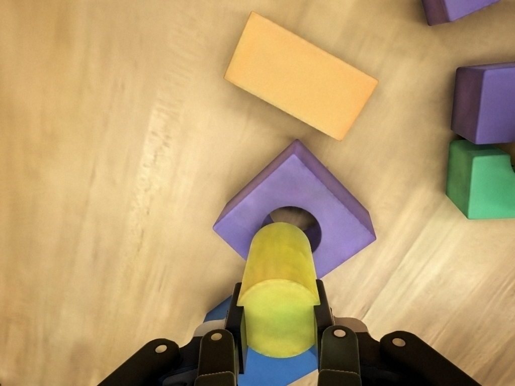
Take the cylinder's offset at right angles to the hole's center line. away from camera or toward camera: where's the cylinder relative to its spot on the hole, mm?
away from camera, 9 mm
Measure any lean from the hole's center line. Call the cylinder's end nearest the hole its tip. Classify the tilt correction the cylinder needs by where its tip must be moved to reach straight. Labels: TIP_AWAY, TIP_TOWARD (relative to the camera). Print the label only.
TIP_TOWARD
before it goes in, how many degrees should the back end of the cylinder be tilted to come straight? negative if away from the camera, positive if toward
-9°
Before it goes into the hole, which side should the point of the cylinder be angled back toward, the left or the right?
It should be angled back toward the right.
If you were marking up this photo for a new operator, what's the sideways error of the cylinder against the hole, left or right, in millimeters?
Left, 4 mm
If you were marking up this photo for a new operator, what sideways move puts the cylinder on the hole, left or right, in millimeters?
Right, 4 mm
